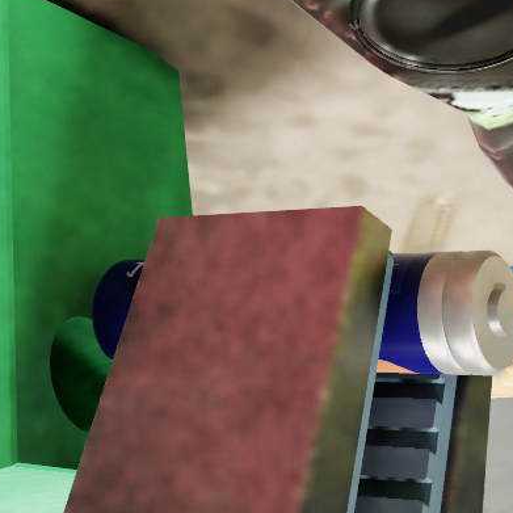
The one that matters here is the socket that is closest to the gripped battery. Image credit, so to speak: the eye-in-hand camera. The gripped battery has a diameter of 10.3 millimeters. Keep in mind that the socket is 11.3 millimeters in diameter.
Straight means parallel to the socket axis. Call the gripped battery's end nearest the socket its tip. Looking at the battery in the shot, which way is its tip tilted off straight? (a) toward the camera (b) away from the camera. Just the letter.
b
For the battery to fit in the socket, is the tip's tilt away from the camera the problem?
Yes
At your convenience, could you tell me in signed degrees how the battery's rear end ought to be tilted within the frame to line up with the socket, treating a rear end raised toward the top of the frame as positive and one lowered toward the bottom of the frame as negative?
+14°
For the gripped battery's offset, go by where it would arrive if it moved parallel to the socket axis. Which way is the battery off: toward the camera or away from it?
Away from the camera, 4.9 mm.
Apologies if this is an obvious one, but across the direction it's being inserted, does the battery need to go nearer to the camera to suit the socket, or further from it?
nearer
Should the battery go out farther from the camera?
No
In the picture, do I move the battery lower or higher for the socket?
Move it lower in the picture.
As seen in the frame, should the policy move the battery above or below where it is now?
Below
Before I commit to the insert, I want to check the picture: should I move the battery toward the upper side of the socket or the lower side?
Move it toward the lower side in the picture.
